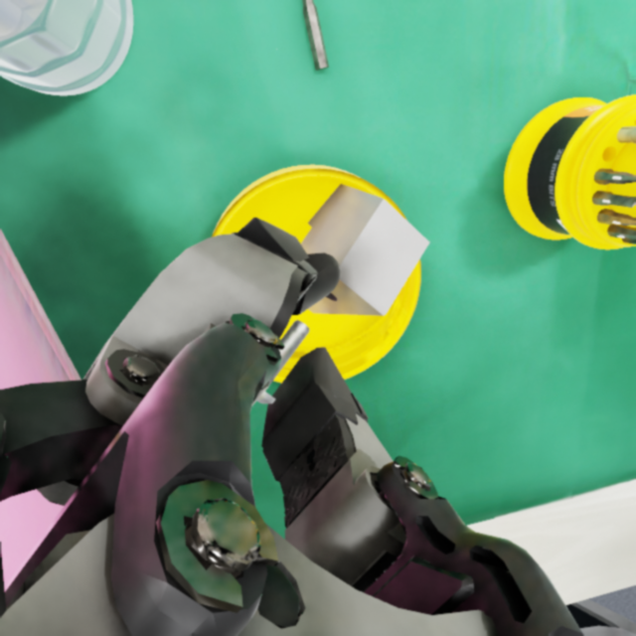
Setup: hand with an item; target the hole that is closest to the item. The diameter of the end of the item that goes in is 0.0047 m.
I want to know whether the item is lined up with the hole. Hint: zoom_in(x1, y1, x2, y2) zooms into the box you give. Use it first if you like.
zoom_in(240, 260, 380, 400)
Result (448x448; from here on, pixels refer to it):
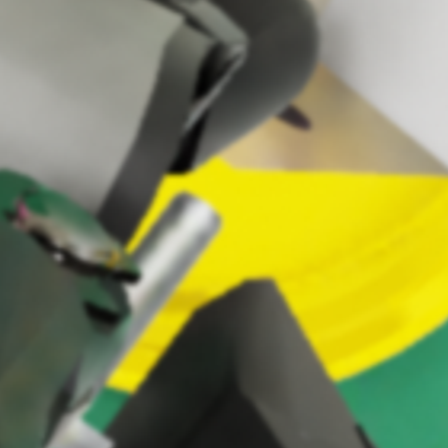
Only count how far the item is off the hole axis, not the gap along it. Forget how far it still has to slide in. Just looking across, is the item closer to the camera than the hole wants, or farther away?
closer
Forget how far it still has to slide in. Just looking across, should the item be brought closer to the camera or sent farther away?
farther away
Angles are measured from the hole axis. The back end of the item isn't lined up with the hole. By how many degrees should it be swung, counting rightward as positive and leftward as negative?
+4°
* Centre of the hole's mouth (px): (280, 109)
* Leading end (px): (203, 204)
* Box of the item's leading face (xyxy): [179, 187, 226, 222]
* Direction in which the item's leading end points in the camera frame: [0.58, -0.79, 0.19]
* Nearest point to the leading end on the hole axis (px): (208, 219)
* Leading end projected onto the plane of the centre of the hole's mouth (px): (278, 90)
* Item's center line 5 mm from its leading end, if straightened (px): (170, 255)
